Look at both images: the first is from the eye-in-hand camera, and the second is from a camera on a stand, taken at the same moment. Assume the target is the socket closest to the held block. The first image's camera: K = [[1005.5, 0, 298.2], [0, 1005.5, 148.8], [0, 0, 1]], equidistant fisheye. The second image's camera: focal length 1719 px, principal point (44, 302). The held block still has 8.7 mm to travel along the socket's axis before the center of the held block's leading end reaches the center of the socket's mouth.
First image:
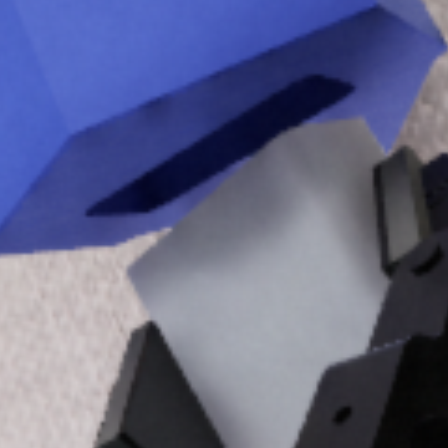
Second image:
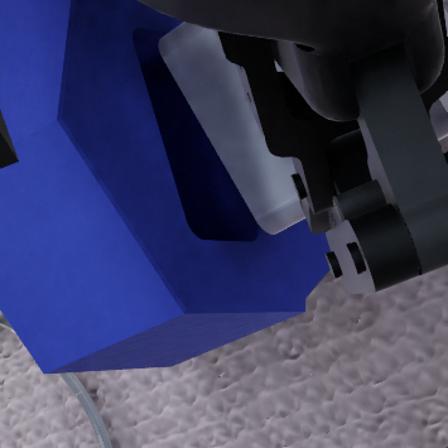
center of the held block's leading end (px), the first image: (241, 198)
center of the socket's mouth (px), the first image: (221, 150)
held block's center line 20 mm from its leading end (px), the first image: (296, 292)
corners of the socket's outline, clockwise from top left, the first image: (75, 216), (310, 71), (362, 87), (151, 213)
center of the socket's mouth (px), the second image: (196, 135)
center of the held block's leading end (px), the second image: (237, 127)
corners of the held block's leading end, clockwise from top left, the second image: (152, 40), (210, 23), (318, 211), (266, 238)
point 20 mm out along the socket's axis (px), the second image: (268, 98)
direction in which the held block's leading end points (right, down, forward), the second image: [-0.68, 0.42, 0.60]
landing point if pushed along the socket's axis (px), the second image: (206, 143)
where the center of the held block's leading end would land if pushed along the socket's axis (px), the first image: (221, 156)
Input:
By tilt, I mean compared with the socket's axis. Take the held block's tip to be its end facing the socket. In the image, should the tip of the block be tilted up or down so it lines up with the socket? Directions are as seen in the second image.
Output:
up
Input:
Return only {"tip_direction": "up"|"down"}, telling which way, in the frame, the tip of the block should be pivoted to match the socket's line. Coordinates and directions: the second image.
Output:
{"tip_direction": "up"}
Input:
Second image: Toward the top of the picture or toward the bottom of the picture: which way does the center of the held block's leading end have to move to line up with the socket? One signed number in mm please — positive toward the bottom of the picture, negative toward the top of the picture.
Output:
-2.7
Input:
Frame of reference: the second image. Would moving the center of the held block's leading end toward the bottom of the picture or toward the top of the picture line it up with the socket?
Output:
up
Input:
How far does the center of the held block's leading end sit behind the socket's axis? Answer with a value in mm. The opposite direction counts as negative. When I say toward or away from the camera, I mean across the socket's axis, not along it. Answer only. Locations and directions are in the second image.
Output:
2.5
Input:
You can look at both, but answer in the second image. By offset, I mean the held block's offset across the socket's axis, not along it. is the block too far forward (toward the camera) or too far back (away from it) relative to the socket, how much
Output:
too far back, 2.5 mm
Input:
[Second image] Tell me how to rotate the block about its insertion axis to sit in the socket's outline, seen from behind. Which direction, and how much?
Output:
Clockwise, 16 degrees
